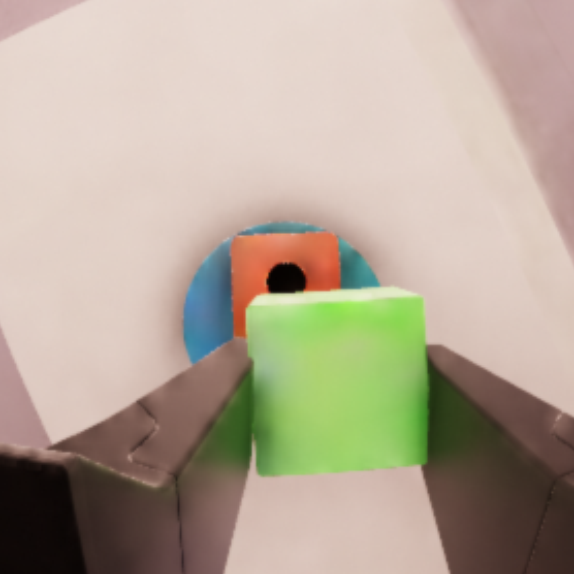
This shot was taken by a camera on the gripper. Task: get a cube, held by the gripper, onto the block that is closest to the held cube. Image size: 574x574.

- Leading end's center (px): (330, 360)
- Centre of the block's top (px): (287, 325)
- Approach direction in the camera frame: [-0.02, 0.12, 0.99]
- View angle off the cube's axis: 10 deg
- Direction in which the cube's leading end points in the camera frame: [-0.01, 0.09, 1.00]
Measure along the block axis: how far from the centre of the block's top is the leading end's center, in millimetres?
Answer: Can't tell exactly when looking along the axis: about 25 to 41 mm. A look from the side would help.
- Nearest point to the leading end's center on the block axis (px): (287, 338)
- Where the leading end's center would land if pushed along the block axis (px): (321, 343)
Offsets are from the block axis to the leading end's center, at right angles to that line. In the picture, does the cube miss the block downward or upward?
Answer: It misses downward in the picture.
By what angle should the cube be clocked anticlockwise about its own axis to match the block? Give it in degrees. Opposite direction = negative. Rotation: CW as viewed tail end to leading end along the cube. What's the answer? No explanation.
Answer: -1
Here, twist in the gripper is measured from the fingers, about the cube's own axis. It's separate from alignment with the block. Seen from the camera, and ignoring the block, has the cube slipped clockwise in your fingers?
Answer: No
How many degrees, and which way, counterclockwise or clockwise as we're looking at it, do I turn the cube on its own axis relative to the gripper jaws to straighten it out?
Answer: 6 degrees clockwise
